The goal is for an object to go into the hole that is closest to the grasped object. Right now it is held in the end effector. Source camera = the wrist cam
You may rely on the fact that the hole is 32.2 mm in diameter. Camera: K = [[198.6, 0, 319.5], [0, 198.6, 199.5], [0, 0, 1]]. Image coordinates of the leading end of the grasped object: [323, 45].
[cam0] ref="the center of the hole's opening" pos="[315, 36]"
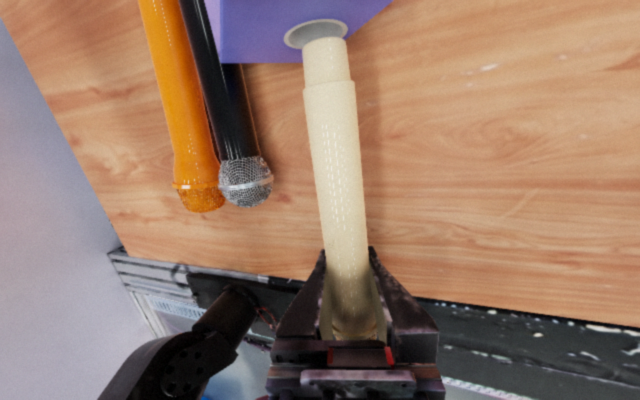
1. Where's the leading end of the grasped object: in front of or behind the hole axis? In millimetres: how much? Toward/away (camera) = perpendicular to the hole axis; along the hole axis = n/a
In front, 6.3 mm

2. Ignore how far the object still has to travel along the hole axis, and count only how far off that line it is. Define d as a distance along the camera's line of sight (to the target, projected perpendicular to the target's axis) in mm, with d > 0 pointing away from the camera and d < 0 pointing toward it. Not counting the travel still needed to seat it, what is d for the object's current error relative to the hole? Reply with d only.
-6.3

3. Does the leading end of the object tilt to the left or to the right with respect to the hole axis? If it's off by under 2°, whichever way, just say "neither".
neither

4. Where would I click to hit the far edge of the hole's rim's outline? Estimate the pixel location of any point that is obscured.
[317, 46]

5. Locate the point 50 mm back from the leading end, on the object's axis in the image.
[333, 137]

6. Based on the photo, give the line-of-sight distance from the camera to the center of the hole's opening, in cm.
15.1 cm

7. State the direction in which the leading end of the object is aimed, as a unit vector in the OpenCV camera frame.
[-0.14, -0.93, -0.34]

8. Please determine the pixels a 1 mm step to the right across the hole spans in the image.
1.7

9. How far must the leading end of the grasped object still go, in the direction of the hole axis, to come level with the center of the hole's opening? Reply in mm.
7.3 mm

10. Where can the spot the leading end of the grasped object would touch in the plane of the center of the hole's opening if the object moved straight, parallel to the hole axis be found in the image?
[321, 30]
